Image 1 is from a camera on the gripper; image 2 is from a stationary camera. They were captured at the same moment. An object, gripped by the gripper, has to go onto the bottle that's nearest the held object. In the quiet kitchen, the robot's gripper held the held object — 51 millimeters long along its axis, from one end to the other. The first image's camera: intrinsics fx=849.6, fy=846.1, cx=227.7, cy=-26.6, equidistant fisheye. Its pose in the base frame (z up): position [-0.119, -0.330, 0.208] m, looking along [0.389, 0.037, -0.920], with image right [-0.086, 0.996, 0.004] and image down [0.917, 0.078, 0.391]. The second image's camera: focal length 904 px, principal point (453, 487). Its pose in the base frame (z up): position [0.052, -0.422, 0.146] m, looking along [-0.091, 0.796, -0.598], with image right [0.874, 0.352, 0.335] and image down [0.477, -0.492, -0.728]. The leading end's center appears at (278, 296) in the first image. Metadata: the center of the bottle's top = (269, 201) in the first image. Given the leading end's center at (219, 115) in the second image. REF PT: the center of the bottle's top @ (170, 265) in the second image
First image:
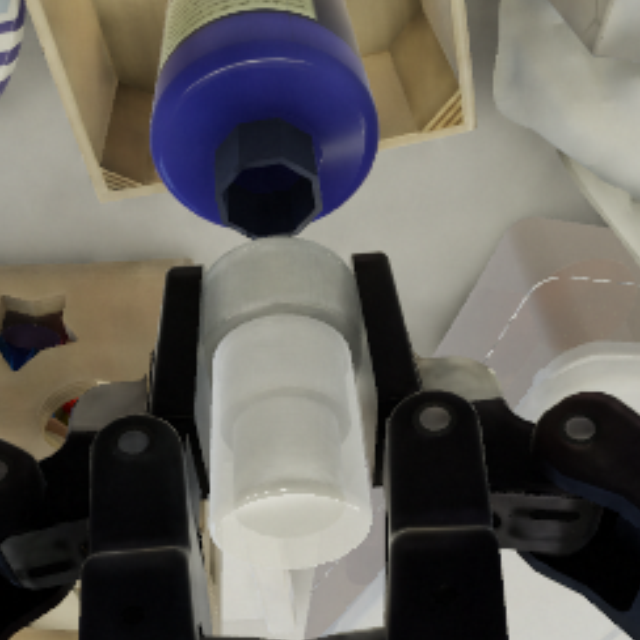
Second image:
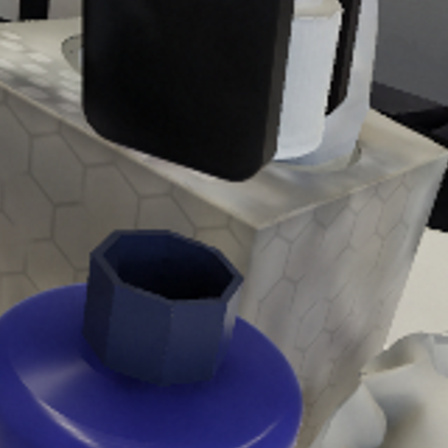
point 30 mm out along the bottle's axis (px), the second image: (204, 64)
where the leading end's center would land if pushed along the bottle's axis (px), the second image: (190, 272)
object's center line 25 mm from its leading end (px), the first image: (284, 398)
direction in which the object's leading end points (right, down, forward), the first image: [0.01, -0.32, 0.95]
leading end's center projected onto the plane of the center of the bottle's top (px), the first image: (272, 212)
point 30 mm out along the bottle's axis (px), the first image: (277, 307)
